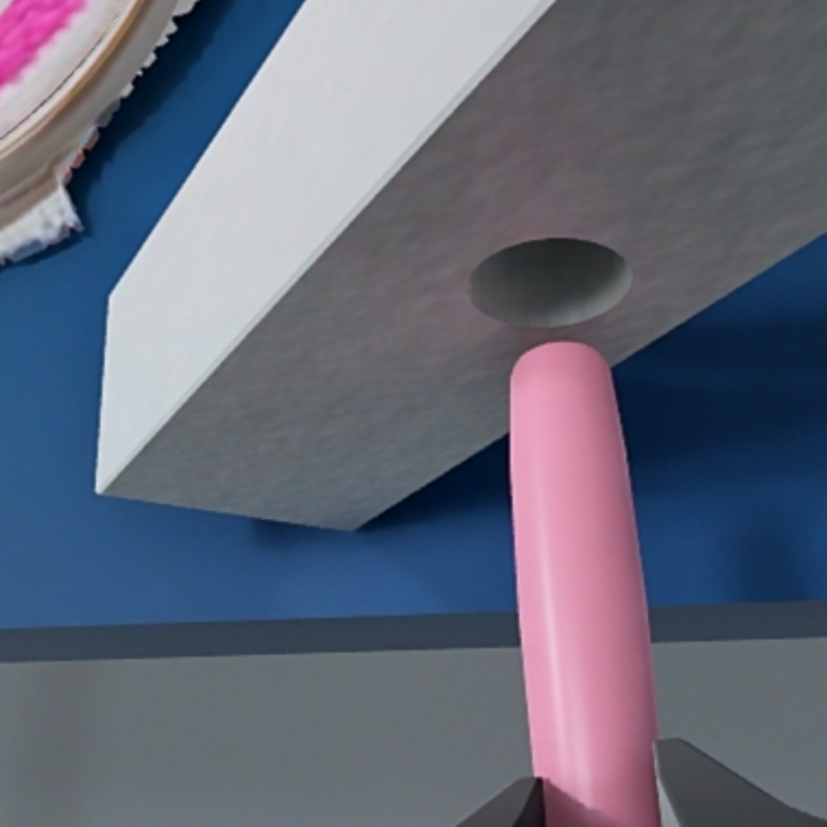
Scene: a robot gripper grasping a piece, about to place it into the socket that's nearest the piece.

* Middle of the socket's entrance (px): x=549, y=285
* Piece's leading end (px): x=559, y=366
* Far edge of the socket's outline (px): x=553, y=326
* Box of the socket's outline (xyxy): [467, 237, 632, 327]
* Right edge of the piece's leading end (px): x=609, y=361
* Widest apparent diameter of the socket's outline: 165 px
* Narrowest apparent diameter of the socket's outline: 89 px
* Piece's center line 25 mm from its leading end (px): x=578, y=563
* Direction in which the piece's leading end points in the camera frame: [-0.08, -0.91, 0.41]
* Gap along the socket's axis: 4.1 mm
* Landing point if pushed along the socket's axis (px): x=556, y=336
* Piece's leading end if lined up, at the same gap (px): x=552, y=318
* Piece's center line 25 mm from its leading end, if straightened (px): x=578, y=569
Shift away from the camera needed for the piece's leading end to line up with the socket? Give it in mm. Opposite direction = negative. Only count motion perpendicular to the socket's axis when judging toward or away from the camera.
-11.3
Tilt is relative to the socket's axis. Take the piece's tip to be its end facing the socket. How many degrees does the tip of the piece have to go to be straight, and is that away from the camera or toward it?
4.7°, toward the camera
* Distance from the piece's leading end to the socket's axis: 11.3 mm
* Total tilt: 4.7°
